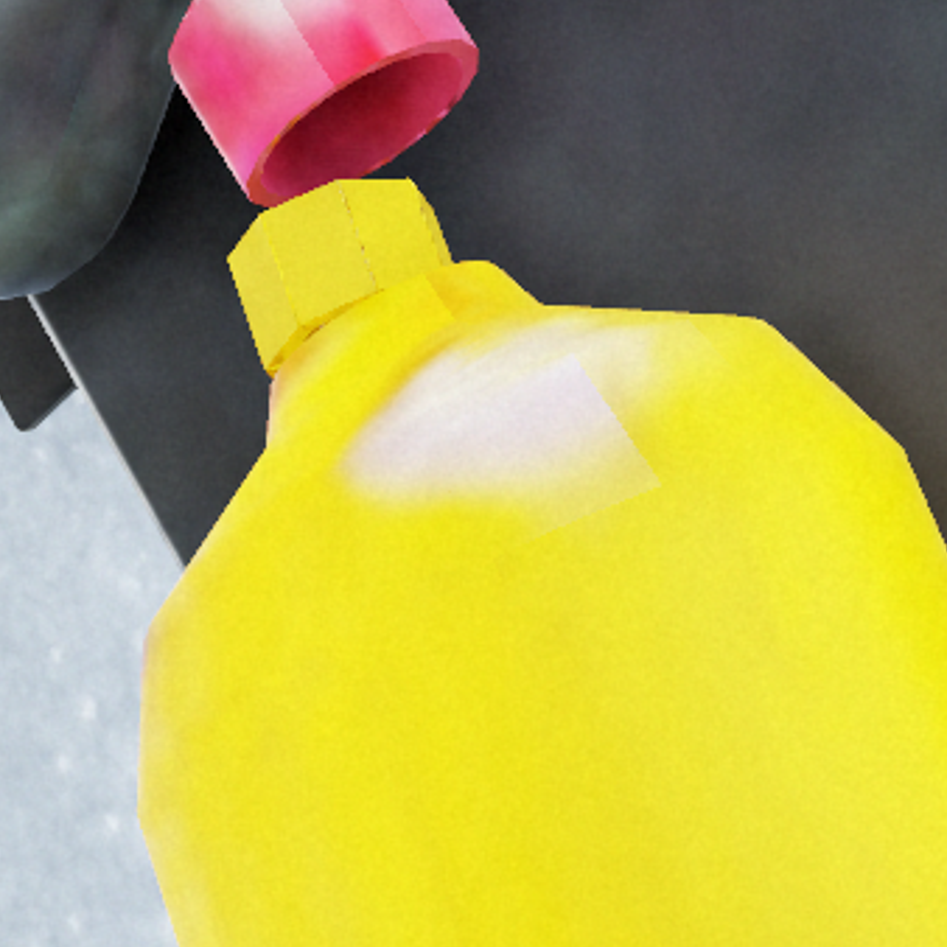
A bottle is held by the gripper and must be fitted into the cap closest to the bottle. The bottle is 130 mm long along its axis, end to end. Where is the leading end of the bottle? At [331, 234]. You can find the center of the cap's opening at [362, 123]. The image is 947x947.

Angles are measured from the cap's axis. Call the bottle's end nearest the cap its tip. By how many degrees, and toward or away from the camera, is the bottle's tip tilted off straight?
10.1 degrees, away from the camera.
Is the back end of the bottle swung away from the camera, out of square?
No
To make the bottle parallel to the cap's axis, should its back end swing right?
yes
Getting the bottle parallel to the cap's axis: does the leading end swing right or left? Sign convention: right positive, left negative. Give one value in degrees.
-10.1
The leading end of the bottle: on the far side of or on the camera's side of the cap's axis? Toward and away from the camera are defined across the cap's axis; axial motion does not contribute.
far side
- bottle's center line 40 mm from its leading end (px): [515, 747]
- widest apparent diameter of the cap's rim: 233 px
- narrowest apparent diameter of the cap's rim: 79 px
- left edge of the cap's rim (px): [261, 184]
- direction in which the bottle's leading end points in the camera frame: [-0.34, -0.88, 0.33]
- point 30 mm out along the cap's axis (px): [578, 476]
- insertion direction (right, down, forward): [-0.52, -0.84, 0.16]
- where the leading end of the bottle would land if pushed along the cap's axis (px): [294, 173]
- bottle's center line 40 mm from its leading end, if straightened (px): [620, 711]
